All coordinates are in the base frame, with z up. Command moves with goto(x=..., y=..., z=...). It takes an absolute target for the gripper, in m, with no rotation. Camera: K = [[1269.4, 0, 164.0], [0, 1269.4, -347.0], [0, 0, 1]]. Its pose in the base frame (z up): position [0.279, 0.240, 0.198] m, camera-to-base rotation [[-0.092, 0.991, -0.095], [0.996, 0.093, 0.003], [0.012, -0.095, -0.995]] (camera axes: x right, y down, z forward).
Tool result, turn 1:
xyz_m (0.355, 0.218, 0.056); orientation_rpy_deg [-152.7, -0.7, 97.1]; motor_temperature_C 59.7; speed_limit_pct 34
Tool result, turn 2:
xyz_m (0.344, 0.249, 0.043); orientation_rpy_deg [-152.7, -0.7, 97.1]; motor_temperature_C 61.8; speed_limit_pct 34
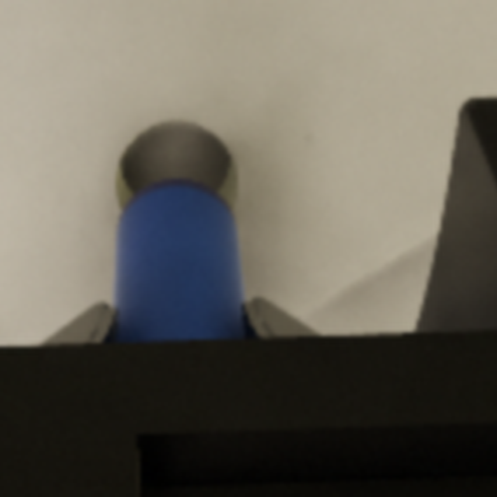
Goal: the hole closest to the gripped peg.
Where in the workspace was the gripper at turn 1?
(0.355, 0.218, 0.056)
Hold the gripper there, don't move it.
goto(x=0.344, y=0.249, z=0.043)
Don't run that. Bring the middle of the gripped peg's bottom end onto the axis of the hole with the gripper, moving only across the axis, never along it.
goto(x=0.340, y=0.249, z=0.043)
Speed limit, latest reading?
34%
